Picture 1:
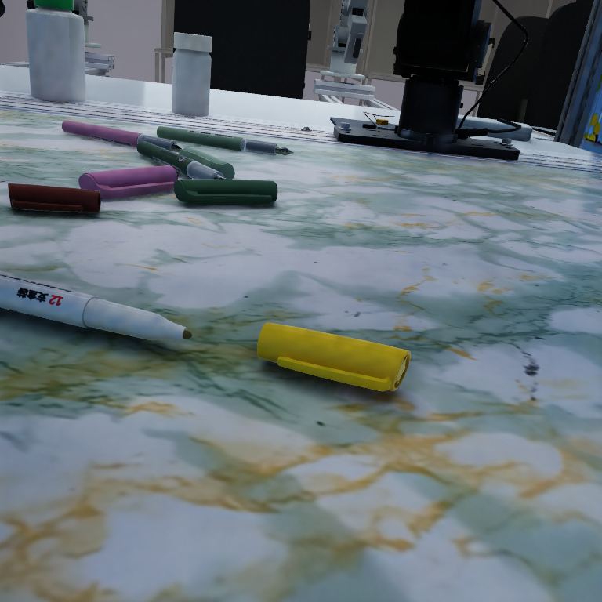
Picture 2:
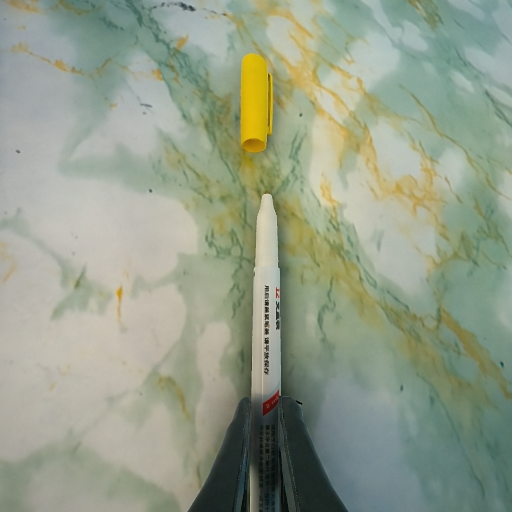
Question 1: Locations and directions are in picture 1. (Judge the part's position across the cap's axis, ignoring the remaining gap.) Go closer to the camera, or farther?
Farther.

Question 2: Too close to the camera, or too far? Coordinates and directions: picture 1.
Too close.

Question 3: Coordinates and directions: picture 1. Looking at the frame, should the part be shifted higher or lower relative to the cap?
Higher
